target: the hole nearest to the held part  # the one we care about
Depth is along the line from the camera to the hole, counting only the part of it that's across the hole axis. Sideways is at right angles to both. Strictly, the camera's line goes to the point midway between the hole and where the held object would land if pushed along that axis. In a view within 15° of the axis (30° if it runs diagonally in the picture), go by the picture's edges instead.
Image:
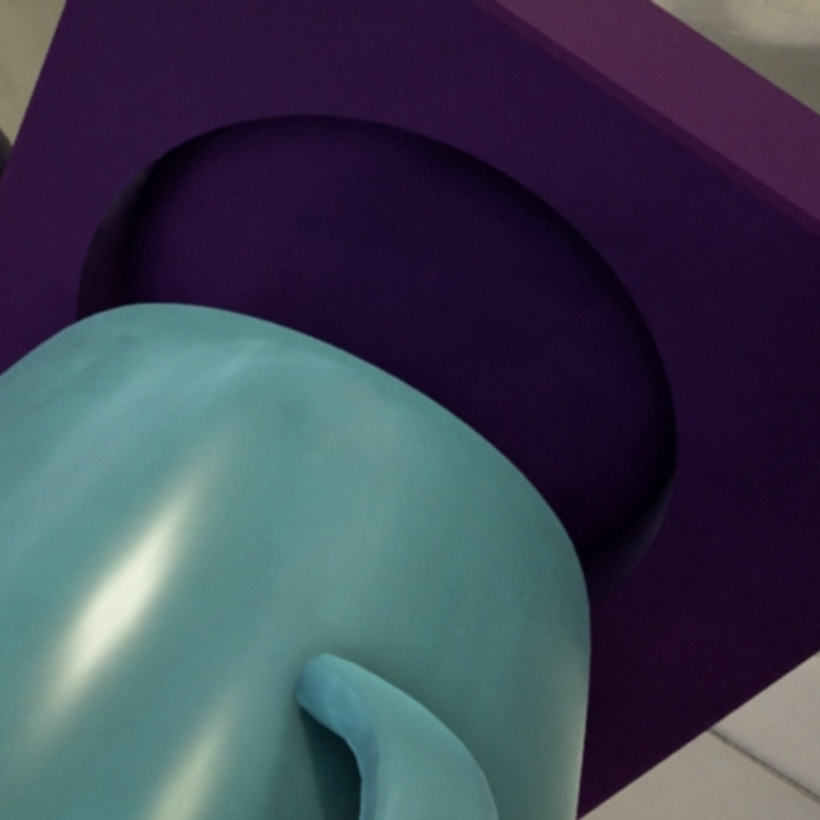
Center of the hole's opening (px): (354, 413)
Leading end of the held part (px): (321, 478)
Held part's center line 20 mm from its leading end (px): (240, 627)
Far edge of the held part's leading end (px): (269, 553)
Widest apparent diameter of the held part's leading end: 569 px
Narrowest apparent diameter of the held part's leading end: 222 px
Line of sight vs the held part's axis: 68°
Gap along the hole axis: 16.6 mm
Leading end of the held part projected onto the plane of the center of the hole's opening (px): (369, 399)
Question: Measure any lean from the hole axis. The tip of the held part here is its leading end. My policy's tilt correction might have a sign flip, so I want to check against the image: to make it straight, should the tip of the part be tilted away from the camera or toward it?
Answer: The tip should be tilted away from the camera.
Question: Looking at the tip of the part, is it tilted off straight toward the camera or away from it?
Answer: Toward
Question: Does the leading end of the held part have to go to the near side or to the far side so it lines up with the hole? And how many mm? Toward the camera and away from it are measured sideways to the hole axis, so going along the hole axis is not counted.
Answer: Far side, 3.4 mm
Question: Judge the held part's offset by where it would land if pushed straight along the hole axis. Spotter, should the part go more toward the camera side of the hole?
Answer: No
